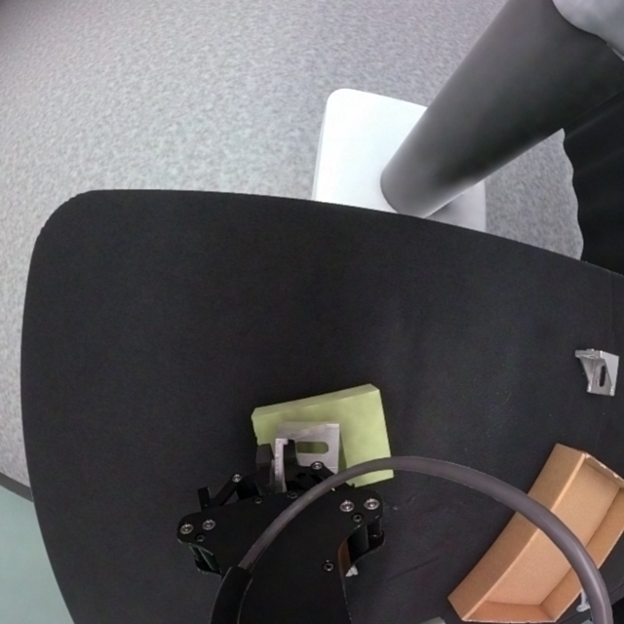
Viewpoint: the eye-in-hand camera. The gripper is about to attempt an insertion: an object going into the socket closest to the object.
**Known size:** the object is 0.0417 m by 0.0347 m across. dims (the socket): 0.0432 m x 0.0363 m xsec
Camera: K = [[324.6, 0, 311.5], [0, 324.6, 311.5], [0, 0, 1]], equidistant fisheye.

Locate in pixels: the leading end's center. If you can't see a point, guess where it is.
[307, 445]
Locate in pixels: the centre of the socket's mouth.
[312, 455]
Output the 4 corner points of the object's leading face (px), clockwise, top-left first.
[280, 438], [334, 439], [334, 450], [279, 450]
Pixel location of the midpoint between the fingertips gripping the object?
[279, 453]
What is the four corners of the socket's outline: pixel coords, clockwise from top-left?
[274, 437], [338, 423], [348, 471], [286, 484]
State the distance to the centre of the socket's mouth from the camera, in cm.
22.4 cm
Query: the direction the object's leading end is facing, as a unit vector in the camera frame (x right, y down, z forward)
[-0.06, 0.08, 1.00]
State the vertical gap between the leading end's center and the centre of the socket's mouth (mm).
3 mm
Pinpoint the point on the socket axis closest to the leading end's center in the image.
[312, 456]
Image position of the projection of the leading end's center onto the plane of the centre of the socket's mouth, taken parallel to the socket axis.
[307, 443]
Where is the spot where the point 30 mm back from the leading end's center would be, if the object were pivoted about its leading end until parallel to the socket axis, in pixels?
[309, 462]
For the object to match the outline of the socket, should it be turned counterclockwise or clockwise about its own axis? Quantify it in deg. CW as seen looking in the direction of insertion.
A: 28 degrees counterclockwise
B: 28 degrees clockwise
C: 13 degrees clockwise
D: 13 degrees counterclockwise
D
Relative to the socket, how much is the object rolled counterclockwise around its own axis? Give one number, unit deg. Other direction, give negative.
-13
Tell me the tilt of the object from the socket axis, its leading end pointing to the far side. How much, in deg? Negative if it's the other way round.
1
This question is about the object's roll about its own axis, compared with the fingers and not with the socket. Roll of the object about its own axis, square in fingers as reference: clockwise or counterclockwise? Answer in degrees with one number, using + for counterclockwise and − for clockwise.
-12
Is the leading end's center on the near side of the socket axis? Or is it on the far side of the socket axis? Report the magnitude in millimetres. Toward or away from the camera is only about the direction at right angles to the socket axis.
Near side, 9 mm
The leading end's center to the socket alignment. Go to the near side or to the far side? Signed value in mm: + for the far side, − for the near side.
9
